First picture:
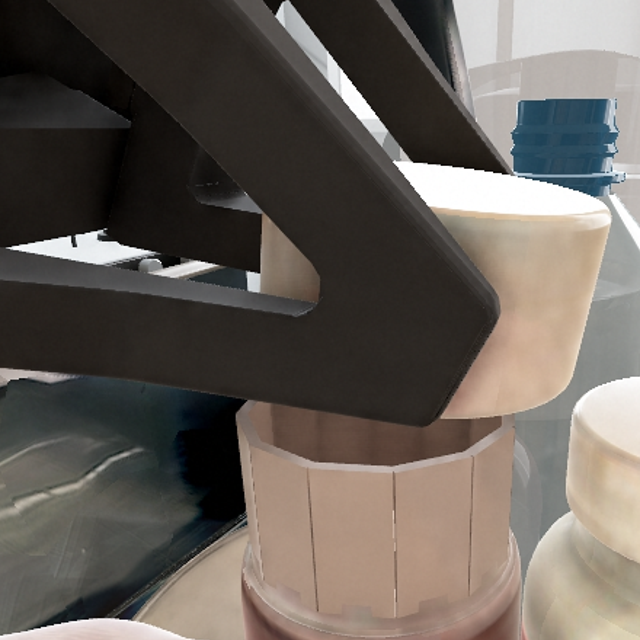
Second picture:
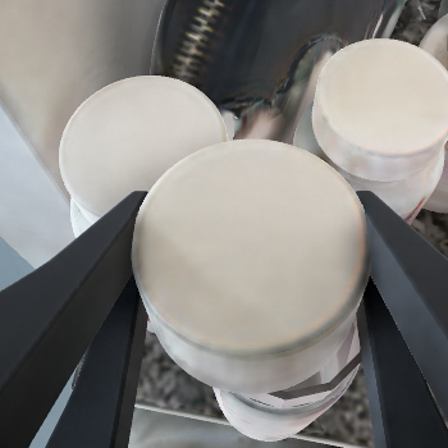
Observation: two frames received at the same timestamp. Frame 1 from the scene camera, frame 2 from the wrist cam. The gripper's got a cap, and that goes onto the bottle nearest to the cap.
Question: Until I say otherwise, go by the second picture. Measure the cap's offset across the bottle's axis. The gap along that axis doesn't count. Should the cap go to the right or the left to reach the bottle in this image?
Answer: The right
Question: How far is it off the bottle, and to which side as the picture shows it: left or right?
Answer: 7.3 mm to the left
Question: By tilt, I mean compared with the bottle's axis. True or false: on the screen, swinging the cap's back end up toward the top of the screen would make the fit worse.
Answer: True
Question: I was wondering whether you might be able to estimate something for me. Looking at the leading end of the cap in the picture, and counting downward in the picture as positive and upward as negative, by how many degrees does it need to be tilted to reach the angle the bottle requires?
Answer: -8°
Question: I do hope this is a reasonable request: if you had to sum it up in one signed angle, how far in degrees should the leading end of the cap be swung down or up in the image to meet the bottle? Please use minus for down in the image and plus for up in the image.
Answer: +8°
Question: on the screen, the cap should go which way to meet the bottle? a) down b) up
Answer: a
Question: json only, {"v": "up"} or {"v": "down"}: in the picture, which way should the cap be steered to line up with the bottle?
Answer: {"v": "down"}
